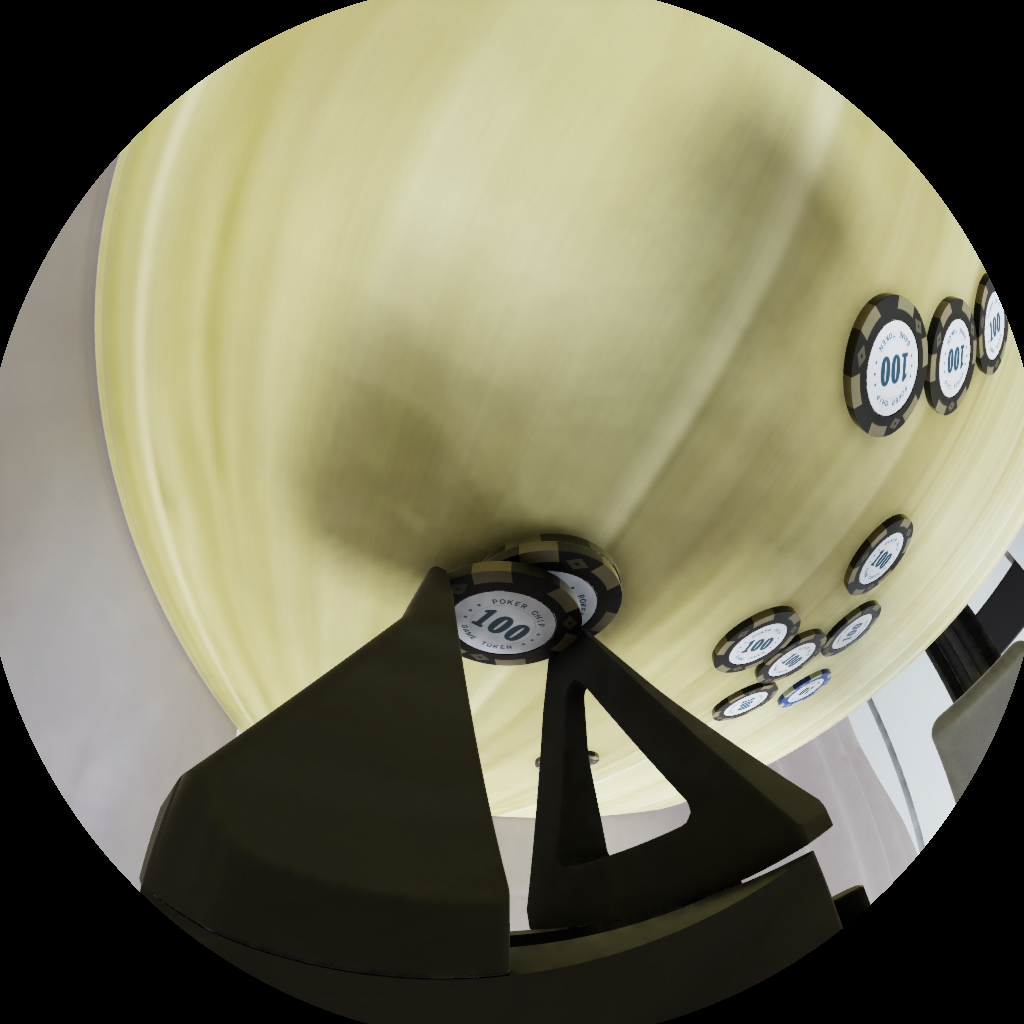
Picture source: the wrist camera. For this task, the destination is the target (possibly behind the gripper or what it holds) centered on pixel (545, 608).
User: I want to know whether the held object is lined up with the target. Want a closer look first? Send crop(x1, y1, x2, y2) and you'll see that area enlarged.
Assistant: crop(300, 410, 670, 780)
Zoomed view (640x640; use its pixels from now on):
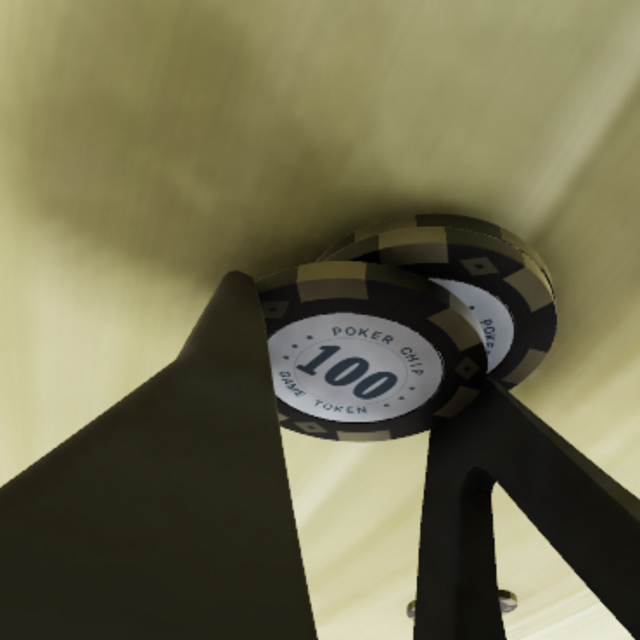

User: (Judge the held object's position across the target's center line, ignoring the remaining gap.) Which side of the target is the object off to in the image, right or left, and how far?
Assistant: Left, 10.9 mm

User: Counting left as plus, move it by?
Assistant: -10.9 mm

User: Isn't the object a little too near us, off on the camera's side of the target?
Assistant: No

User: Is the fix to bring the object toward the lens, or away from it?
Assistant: Toward the lens, 1.8 mm.

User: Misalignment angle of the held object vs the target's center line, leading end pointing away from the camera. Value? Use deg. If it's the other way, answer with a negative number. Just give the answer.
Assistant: 0

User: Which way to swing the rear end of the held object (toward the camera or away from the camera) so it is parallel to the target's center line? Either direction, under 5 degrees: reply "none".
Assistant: none

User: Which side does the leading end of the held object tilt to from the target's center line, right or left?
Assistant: Right

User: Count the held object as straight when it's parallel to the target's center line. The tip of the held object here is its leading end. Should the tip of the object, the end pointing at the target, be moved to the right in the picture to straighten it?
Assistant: No

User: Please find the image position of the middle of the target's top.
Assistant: (424, 343)

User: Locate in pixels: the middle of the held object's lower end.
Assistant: (351, 357)

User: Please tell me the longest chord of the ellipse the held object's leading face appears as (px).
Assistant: 268 px

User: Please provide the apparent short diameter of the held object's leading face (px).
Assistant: 165 px

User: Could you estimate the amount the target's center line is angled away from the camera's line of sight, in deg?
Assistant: 51 degrees

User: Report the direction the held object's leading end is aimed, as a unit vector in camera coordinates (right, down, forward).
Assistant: [0.04, -0.58, 0.81]

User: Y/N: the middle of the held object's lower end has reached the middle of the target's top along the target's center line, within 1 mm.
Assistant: Yes

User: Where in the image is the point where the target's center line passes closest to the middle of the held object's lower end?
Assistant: (424, 347)

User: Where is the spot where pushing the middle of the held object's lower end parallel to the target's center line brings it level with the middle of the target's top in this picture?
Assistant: (351, 352)
